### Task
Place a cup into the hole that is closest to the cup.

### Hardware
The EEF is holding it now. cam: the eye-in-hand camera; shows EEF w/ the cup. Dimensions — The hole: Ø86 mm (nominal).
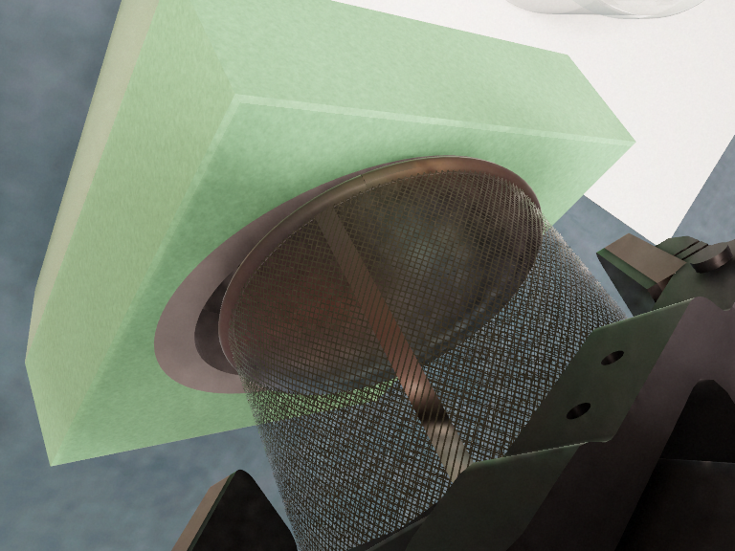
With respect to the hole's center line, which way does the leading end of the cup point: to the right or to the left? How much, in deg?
1° right
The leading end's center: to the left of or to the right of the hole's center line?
Right
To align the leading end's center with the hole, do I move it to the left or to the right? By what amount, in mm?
9.0 mm left
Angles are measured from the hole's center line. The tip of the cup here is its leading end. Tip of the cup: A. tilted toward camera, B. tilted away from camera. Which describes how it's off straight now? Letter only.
B
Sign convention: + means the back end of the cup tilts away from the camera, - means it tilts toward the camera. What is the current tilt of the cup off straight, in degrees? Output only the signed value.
-9
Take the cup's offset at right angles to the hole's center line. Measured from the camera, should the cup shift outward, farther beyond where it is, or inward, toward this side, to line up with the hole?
Outward
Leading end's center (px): (385, 286)
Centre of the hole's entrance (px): (349, 292)
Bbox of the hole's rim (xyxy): [194, 185, 490, 376]
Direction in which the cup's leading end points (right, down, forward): [-0.36, -0.74, 0.57]
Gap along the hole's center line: 10.3 mm
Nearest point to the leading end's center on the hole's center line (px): (364, 323)
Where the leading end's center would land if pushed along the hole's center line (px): (368, 253)
